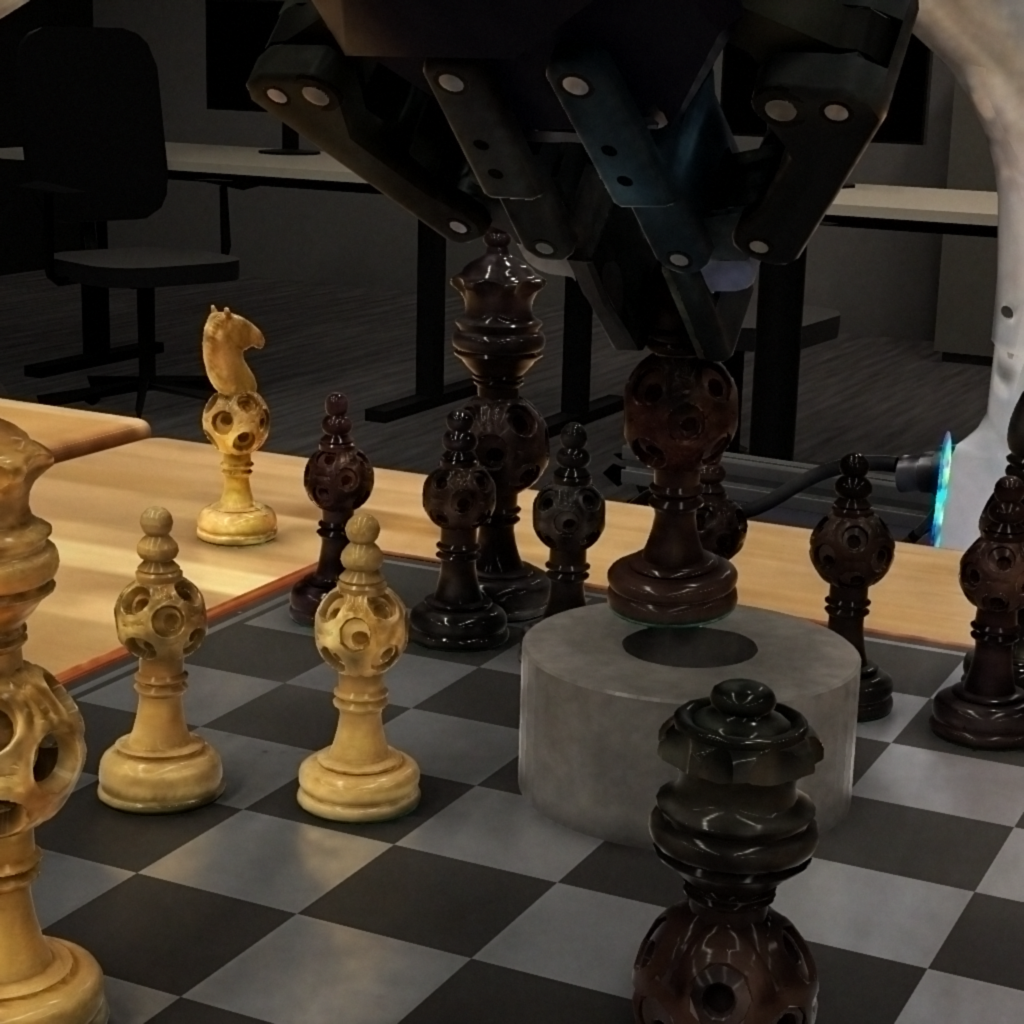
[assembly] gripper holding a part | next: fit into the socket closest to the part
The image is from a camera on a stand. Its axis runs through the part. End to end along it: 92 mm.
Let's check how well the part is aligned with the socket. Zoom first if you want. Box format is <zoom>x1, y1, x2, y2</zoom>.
<zoom>420, 160, 1010, 750</zoom>
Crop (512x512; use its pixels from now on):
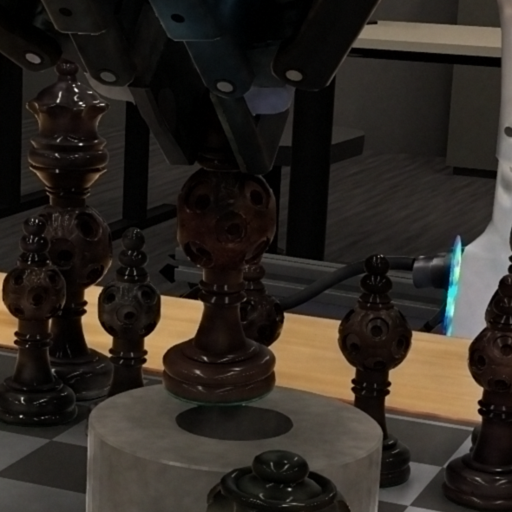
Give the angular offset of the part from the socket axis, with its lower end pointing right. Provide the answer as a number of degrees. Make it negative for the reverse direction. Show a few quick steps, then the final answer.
Lower end at (217, 387)
50 mm back along its center line: (223, 206)
If it were straight, that would be at (226, 205)
The difference has a component of 2.7 px left
At about 3.83 px/mm, that's 2.7 / 3.83 = 0.7 mm
Its tail end leans asin(0.7 / 50) = 1° that way, so its lower end points right
So: 1
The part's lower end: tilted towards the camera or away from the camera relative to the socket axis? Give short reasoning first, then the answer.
If it were straight, the part would be seen about 74° from end-on
It's seen about 71° from end-on
Its tail end leans 74 - 71 = 3° towards the camera, so its lower end points away from the camera
So: away
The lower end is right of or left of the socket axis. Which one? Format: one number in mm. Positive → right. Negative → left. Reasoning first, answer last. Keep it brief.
Lower end at (217, 387), socket at (234, 421)
Gap along the axis ≈ 9.2 mm
Pushed straight in, it lands at (216, 419)
Its miss has a component of 18.6 px left
Scale that way ≈ 3.71 px/mm
Offset = 18.6 / 3.71 = 5.0 mm
So: -5.0
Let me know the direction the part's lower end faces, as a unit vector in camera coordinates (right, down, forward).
[-0.01, 0.96, 0.28]
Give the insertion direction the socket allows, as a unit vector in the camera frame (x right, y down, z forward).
[-0.03, 0.97, 0.24]
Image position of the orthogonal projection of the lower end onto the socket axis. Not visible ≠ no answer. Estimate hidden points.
(236, 389)
